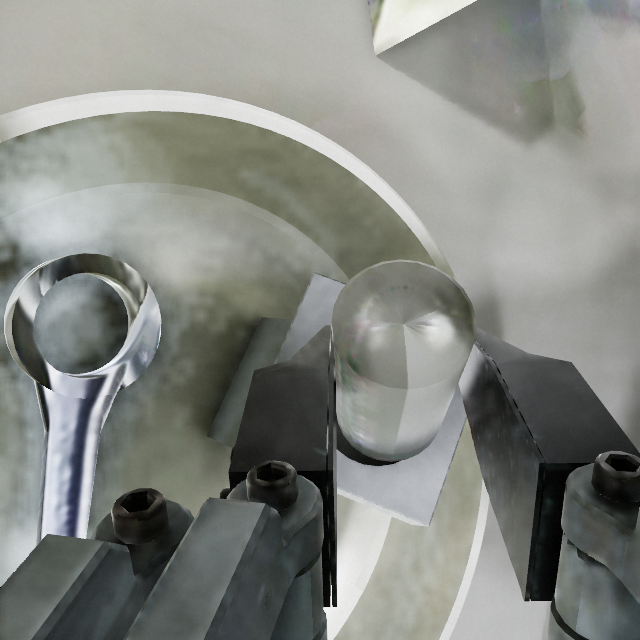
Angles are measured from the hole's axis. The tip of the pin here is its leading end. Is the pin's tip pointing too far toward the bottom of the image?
Yes
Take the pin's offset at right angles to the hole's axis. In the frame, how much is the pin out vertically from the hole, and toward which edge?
1.0 mm, toward the bottom edge
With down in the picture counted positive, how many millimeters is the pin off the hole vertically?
1.0 mm
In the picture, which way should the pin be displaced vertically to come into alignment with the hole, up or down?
Up
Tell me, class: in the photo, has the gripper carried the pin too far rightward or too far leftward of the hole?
It has carried it too far rightward.
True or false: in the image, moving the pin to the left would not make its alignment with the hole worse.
True
